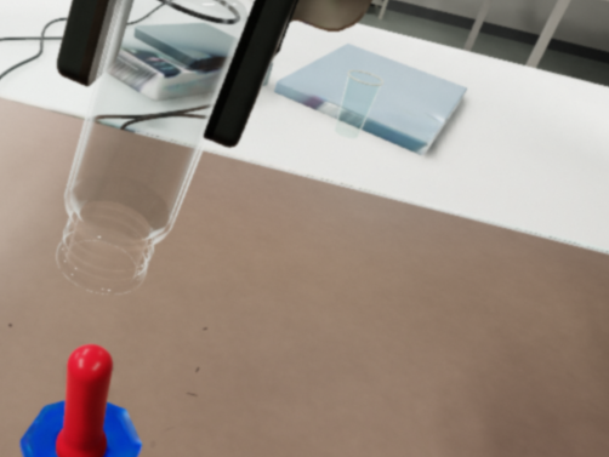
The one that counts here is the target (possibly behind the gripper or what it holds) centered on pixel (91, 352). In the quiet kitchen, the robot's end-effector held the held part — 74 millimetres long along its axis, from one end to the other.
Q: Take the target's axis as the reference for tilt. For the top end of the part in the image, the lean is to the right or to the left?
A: right

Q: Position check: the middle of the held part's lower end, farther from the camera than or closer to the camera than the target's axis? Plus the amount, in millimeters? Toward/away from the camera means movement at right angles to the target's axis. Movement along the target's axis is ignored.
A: farther, 4.7 mm

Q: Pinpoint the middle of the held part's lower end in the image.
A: (101, 265)

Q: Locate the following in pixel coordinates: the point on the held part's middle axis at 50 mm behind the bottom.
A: (158, 91)

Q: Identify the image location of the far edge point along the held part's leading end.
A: (104, 238)

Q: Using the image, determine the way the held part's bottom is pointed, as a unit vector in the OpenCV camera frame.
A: [-0.35, 0.78, 0.52]

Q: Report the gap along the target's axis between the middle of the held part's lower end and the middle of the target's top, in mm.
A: 27.6 mm

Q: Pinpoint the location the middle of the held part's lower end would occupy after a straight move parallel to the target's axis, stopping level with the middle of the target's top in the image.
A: (92, 340)

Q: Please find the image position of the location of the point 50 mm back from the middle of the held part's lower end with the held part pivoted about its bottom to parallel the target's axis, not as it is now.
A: (121, 82)
